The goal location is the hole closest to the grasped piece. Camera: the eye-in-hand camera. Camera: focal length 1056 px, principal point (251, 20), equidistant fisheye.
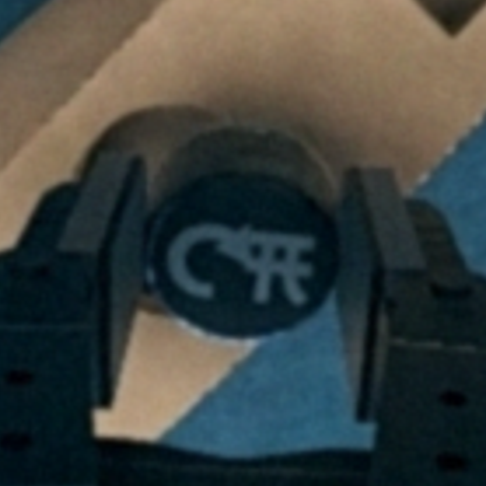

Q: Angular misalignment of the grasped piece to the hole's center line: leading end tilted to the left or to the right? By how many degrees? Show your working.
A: Leading end at (242, 207)
10 mm back along its center line: (241, 236)
If it were straight, that would be at (242, 217)
The difference has a component of 1.0 px to the left
At about 6.56 px/mm, that's 1.0 / 6.56 = 0.2 mm
Its rear end leans asin(0.2 / 10) = 1° that way, so its leading end points to the right
=> 1° right
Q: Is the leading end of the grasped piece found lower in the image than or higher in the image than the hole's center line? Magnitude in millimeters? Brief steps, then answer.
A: Leading end at (242, 207), hole at (174, 212)
Gap along the axis ≈ 5.1 mm
Pushed straight in, it lands at (242, 202)
Its miss has a component of 10.4 px toward the top of the picture
Scale that way ≈ 5.9 px/mm
Offset = 10.4 / 5.9 = 1.8 mm
=> 1.8 mm higher
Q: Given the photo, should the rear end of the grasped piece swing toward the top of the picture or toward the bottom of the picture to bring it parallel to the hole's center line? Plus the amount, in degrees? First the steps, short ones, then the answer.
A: Leading end at (242, 207)
10 mm back along its center line: (241, 236)
If it were straight, that would be at (242, 217)
The difference has a component of 18.8 px toward the bottom of the picture
At about 6.41 px/mm, that's 18.8 / 6.41 = 2.9 mm
Its rear end leans asin(2.9 / 10) = 17° that way, so its leading end points toward the top of the picture
=> 17° up
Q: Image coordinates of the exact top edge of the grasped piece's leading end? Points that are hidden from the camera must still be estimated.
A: (242, 119)
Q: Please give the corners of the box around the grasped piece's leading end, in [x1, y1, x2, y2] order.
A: [148, 119, 337, 288]
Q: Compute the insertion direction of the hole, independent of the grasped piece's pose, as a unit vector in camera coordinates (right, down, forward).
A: [0.00, 0.01, 1.00]
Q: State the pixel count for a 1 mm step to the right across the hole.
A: 6.0
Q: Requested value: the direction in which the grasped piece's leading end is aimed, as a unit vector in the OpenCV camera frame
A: [0.01, -0.28, 0.96]
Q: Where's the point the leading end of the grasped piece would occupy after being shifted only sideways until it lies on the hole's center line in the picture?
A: (172, 217)
